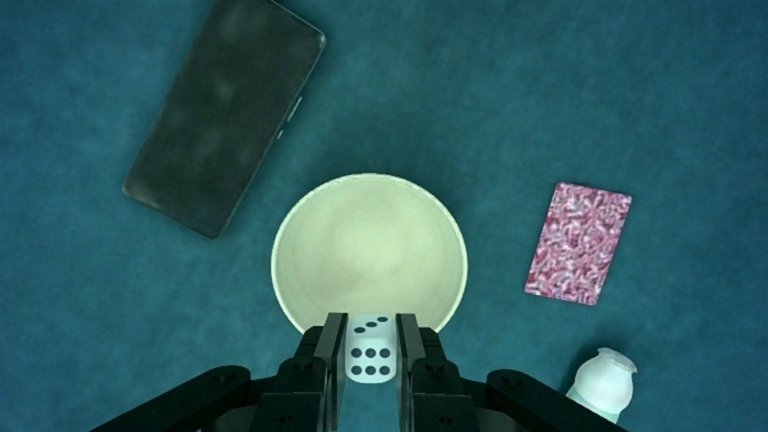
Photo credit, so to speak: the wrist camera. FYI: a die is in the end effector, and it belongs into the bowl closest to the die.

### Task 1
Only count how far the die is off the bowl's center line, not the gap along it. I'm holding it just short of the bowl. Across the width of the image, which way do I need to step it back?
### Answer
To the left.

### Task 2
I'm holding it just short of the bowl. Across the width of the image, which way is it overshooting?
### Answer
To the right.

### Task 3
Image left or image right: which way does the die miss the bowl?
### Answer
Image right

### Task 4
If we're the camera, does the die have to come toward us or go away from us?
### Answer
away from us

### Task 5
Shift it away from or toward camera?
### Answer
Away
